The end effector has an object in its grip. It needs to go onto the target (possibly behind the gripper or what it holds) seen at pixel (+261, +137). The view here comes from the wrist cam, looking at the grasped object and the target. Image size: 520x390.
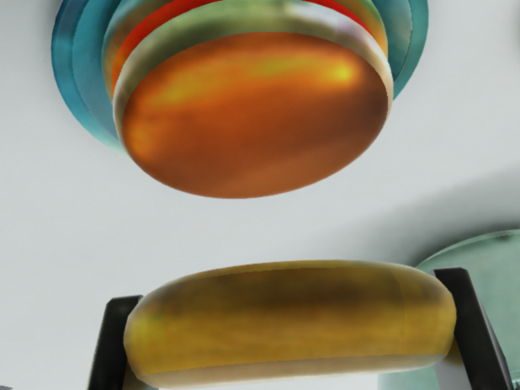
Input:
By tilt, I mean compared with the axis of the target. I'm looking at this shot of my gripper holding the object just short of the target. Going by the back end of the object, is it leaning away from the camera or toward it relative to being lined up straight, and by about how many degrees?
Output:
Away from the camera, 13°
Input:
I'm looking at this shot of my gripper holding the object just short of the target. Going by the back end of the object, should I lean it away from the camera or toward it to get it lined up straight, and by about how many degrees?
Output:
Toward the camera, 13°
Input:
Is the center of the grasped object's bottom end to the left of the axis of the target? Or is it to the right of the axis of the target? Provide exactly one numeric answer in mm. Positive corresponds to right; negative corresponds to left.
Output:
1
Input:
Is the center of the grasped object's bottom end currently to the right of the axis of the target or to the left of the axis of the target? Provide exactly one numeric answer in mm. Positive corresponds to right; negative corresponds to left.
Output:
1
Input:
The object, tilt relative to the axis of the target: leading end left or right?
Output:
right
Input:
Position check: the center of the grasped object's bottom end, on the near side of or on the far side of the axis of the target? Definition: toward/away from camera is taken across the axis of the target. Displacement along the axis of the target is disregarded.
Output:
near side
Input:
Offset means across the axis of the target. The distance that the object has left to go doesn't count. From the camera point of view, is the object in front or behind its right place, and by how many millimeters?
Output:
In front, 2 mm
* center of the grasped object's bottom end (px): [289, 283]
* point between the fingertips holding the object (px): [290, 293]
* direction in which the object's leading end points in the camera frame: [-0.08, -0.95, 0.30]
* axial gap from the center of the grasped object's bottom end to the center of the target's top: 40 mm
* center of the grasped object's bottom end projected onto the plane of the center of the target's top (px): [263, 132]
